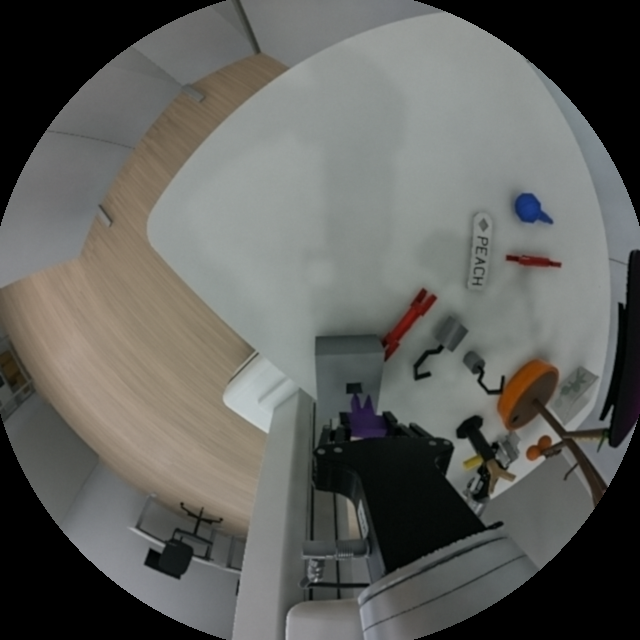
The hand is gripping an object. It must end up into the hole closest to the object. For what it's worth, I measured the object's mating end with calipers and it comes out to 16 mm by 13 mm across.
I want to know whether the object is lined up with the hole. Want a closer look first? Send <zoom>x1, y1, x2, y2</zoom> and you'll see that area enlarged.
<zoom>300, 350, 400, 450</zoom>
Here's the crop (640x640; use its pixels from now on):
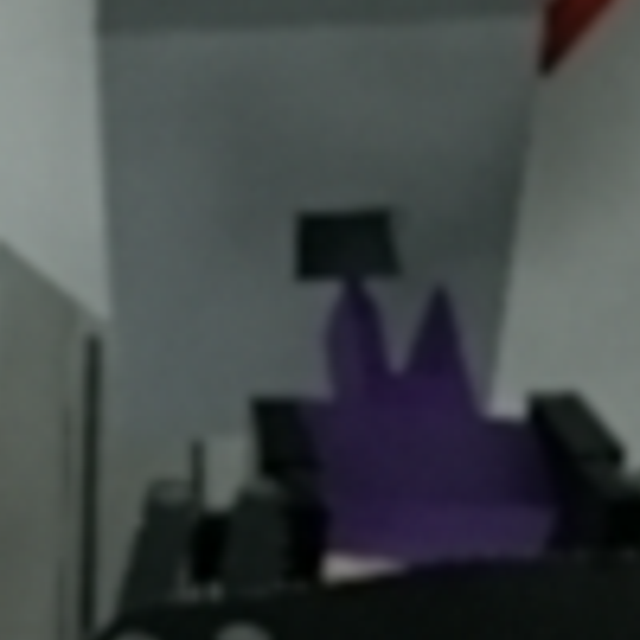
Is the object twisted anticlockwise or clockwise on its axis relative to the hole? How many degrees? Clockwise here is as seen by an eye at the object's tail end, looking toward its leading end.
clockwise, 13.4°
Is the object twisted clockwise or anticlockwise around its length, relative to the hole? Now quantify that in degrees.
clockwise, 13.4°
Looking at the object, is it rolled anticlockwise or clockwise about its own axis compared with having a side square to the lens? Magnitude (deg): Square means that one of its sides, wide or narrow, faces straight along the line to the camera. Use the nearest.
clockwise, 25.6°
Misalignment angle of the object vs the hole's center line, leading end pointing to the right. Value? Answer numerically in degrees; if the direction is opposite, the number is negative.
0.2
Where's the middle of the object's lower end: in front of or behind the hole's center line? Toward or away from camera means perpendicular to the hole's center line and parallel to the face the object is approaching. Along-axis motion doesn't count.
behind
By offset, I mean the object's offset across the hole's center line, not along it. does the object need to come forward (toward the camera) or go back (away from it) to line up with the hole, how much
forward, 6.8 mm
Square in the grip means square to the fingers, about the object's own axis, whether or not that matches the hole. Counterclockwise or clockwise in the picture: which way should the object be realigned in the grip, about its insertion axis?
counterclockwise
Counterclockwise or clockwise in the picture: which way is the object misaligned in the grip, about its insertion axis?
clockwise
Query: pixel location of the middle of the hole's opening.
x=351, y=245
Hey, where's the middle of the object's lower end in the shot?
x=384, y=310
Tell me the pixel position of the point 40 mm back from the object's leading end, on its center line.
x=425, y=511
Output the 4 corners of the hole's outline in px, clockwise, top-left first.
x=295, y=211, x=410, y=205, x=404, y=277, x=293, y=283
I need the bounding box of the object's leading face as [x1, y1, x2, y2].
[321, 272, 448, 347]
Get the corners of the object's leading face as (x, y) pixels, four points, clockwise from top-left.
x=345, y=272, x=448, y=284, x=421, y=347, x=321, y=336
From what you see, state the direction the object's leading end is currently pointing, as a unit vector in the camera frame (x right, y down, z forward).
[0.00, -0.38, 0.93]
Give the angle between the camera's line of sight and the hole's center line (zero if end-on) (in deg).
40.1°
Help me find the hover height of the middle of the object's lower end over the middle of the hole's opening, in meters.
0.0086 m
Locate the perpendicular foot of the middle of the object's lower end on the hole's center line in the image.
x=358, y=282
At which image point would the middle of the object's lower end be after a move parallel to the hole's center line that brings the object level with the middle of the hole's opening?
x=376, y=274
